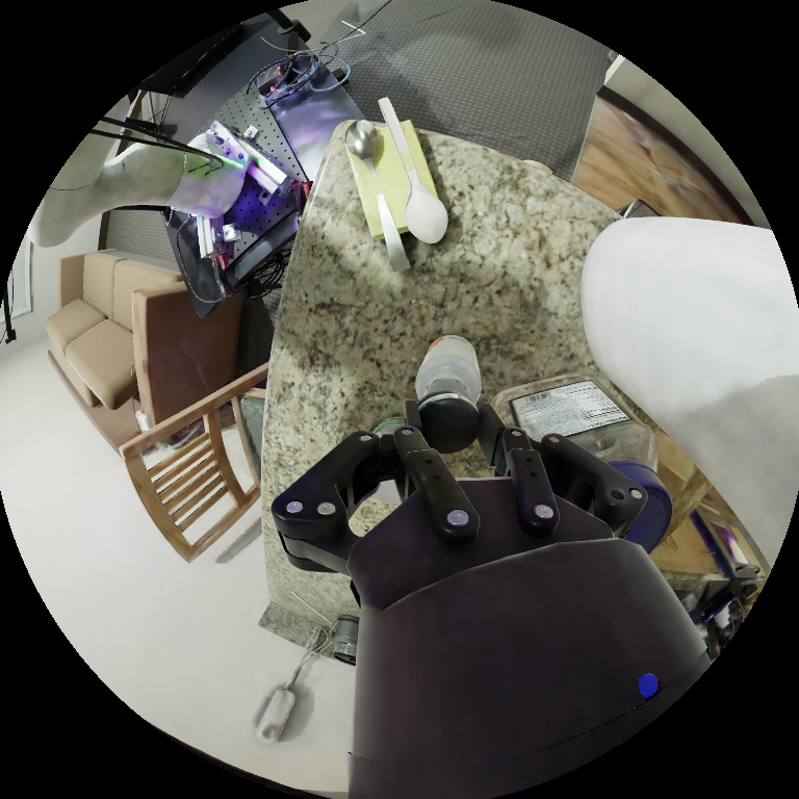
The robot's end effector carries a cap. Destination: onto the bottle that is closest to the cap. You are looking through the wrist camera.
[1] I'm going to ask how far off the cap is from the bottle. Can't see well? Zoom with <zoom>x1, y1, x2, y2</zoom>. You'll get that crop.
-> <zoom>400, 370, 510, 480</zoom>
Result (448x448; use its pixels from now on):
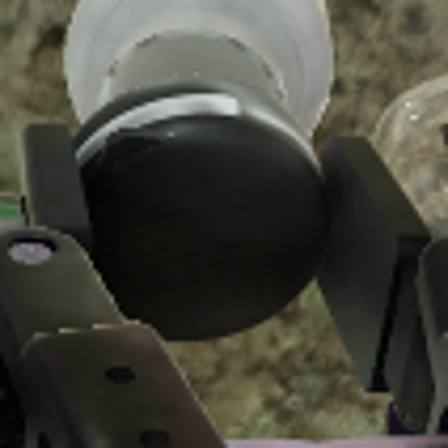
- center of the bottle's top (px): (191, 119)
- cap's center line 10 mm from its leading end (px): (194, 228)
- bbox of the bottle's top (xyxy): [96, 27, 286, 205]
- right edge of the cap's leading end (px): (314, 188)
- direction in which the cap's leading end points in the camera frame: [0.03, -0.55, 0.83]
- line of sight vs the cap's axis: 37.6°
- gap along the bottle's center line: 19 mm
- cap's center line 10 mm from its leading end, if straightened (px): (182, 218)
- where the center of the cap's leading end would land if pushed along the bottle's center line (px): (193, 135)
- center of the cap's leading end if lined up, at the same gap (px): (184, 169)
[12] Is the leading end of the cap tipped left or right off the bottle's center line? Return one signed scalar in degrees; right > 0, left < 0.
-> -10.7
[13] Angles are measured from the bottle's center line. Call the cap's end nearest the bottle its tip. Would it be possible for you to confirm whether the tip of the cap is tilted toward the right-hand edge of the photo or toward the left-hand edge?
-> It is tilted toward the left-hand edge.
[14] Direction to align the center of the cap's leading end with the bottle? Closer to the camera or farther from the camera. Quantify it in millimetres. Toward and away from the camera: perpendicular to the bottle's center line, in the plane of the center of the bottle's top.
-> 3 mm closer
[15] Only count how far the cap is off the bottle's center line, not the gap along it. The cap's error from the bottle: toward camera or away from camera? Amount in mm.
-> Away from camera, 3 mm.
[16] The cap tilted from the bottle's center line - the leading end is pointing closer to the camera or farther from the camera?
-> closer
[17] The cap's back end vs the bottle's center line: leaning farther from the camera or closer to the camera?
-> farther
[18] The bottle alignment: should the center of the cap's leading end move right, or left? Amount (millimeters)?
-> 1 mm left
